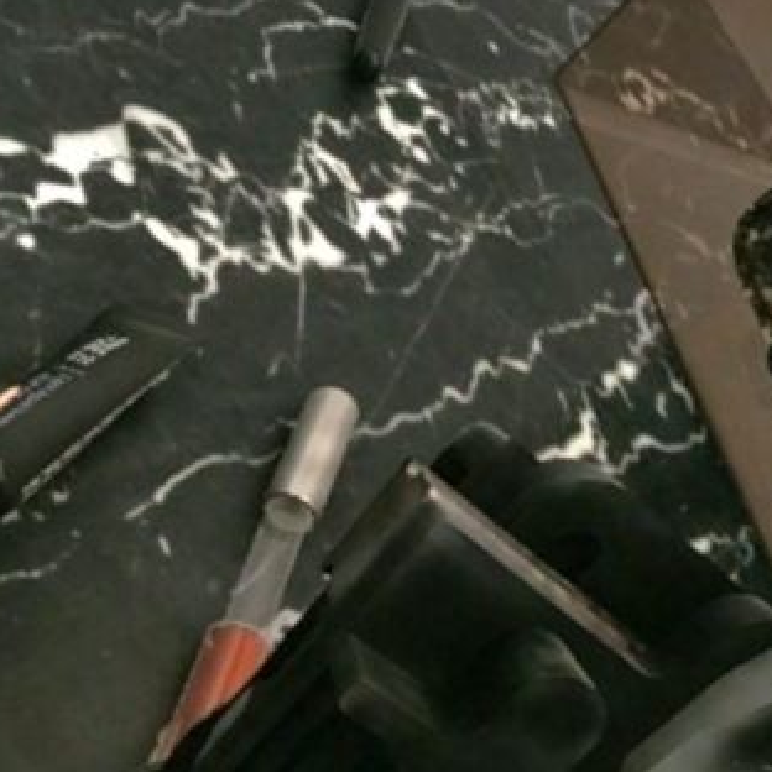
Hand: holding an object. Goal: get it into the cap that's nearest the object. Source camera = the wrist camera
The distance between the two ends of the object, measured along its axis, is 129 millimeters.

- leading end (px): [282, 526]
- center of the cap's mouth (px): [289, 514]
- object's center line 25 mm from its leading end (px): [254, 603]
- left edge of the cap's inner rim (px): [265, 504]
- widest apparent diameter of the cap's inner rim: 50 px
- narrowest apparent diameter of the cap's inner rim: 34 px
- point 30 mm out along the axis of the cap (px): [250, 608]
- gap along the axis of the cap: 2.2 mm
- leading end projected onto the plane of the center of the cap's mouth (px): [285, 520]
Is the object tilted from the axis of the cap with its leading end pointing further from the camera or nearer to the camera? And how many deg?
2.6° further
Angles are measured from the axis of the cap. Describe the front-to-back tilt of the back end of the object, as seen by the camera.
Leaning toward the camera
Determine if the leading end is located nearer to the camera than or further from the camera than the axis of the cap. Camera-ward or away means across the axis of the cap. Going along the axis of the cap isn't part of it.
further
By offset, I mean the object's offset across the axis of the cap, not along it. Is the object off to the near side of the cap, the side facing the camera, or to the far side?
far
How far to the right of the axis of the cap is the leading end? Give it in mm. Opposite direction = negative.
-0.3
